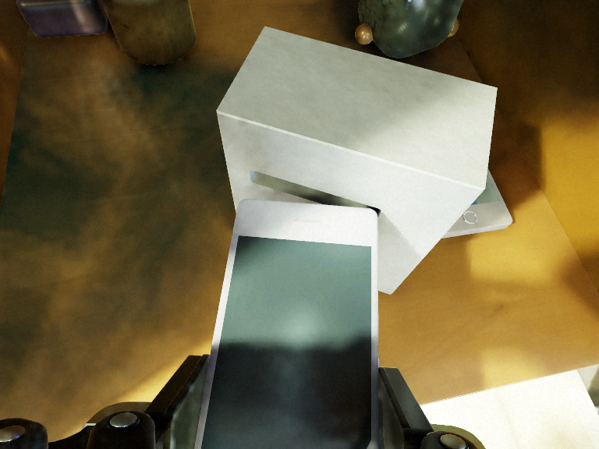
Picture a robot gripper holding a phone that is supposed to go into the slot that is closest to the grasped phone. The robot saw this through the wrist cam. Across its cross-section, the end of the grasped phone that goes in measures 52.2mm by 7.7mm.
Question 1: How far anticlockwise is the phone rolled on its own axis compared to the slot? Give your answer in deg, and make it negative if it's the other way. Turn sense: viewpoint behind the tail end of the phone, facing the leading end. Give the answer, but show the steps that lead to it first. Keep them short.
Across its leading end, its midline runs from (242, 200) to (374, 212)
Matched to the slot, that would run from (242, 200) to (374, 213)
So it's rolled about 1° anticlockwise
=> +1
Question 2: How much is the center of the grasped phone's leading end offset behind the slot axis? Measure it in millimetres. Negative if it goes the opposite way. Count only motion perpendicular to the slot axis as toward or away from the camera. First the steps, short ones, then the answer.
Leading end at (308, 206), slot at (313, 195)
Gap along the axis ≈ 7.1 mm
Pushed straight in, it lands at (314, 191)
Its miss has a component of 3.3 px toward the viewer
Scale that way ≈ 1.34 px/mm
Offset = 3.3 / 1.34 = 2.5 mm
=> -2.5
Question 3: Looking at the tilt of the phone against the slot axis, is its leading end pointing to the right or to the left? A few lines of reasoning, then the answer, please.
Leading end at (308, 206)
50 mm back along its center line: (297, 340)
If it were straight, that would be at (262, 333)
The difference has a component of 35.4 px to the right
At about 3.1 px/mm, that's 35.4 / 3.1 = 11.4 mm
Its tail end leans asin(11.4 / 50) = 13° that way, so its leading end points to the left
=> left
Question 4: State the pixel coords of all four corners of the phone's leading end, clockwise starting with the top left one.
(241, 195), (376, 207), (372, 217), (243, 205)
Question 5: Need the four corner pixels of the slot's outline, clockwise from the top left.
(249, 169), (382, 209), (376, 220), (250, 182)
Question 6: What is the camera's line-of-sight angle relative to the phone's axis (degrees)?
60°
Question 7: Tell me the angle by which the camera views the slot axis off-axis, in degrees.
59°
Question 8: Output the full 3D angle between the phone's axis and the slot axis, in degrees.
13°
